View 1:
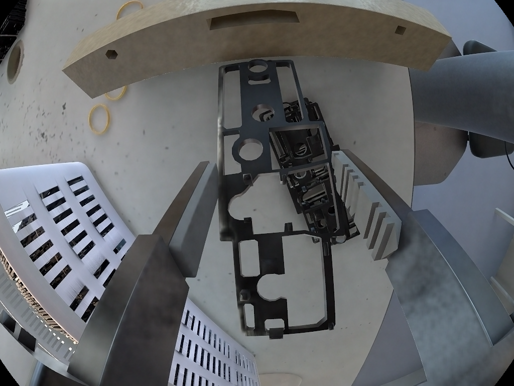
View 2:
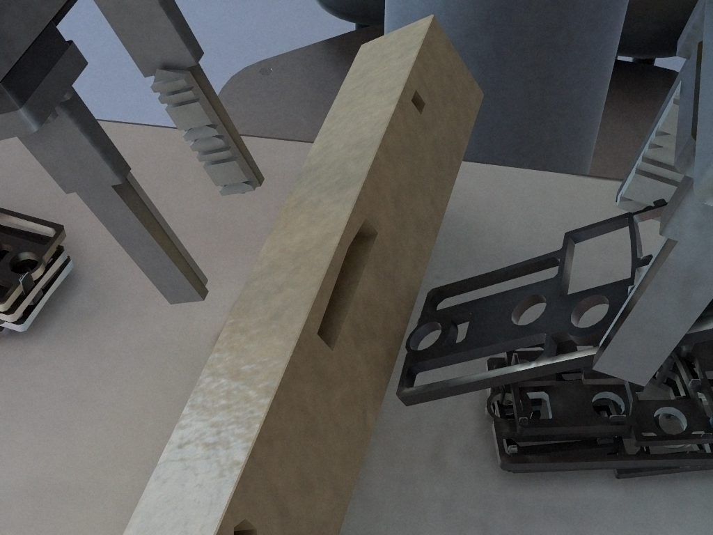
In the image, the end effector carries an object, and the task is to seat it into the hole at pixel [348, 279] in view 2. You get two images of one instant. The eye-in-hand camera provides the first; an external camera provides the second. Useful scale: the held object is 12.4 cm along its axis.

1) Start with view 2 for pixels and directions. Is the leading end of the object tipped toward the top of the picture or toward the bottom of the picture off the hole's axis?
down
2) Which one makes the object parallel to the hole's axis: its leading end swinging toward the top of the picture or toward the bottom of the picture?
up
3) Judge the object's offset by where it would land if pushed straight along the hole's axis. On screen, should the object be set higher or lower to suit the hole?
higher
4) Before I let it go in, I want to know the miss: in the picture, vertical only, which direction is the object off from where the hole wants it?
Down
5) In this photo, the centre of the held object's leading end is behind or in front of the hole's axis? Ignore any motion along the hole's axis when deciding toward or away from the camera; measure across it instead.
behind
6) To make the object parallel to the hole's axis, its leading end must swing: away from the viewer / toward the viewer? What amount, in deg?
0°
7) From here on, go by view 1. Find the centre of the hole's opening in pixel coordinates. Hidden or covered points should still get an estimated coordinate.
[253, 17]
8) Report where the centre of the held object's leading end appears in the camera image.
[255, 61]
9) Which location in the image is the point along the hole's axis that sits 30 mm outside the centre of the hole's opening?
[257, 55]
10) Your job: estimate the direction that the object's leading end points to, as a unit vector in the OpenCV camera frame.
[-0.08, -0.96, 0.27]
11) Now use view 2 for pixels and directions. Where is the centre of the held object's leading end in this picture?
[409, 347]
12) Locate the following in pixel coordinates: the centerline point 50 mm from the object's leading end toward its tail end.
[578, 302]
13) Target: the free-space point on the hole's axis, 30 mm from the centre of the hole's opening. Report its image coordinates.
[447, 252]
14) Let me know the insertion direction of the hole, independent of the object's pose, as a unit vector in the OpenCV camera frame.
[-0.79, 0.22, 0.57]
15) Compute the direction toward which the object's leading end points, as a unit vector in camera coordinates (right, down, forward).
[-0.78, 0.26, 0.57]
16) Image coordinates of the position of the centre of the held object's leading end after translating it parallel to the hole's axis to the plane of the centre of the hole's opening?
[401, 349]
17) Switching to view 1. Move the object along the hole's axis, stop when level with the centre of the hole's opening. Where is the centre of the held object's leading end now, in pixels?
[255, 58]
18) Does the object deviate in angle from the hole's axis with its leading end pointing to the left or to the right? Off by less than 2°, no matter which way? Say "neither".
neither
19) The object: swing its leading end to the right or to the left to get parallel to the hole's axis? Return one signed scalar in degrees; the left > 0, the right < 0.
-1
